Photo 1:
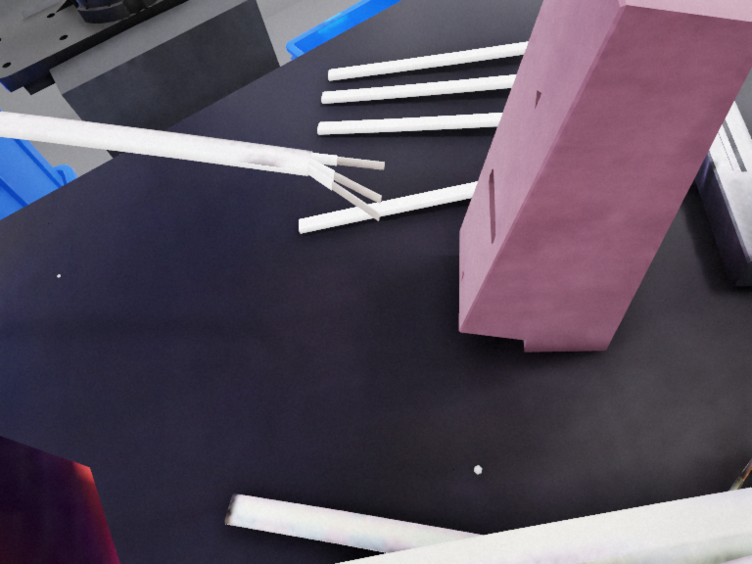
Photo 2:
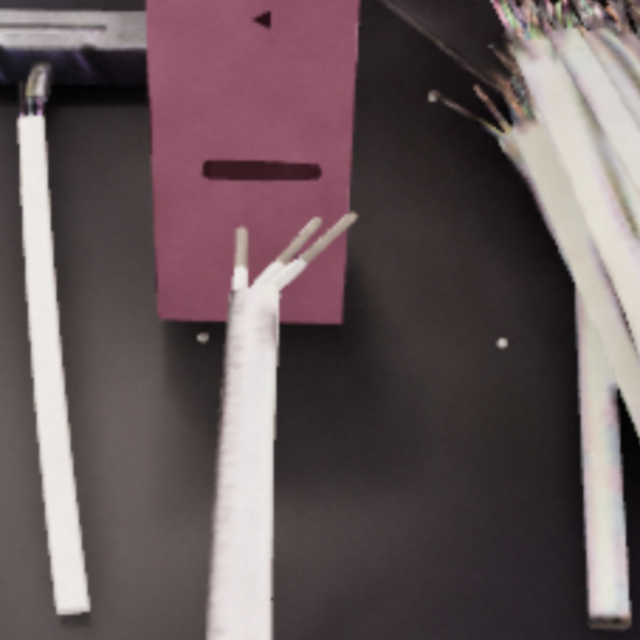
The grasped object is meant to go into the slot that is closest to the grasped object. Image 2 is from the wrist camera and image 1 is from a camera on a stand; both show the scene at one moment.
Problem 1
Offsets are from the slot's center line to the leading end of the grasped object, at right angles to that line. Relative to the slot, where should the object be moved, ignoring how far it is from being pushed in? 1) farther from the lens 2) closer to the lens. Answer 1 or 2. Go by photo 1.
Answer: 1
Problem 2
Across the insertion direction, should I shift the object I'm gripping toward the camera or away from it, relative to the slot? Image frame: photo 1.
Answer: I should shift it away from the camera.
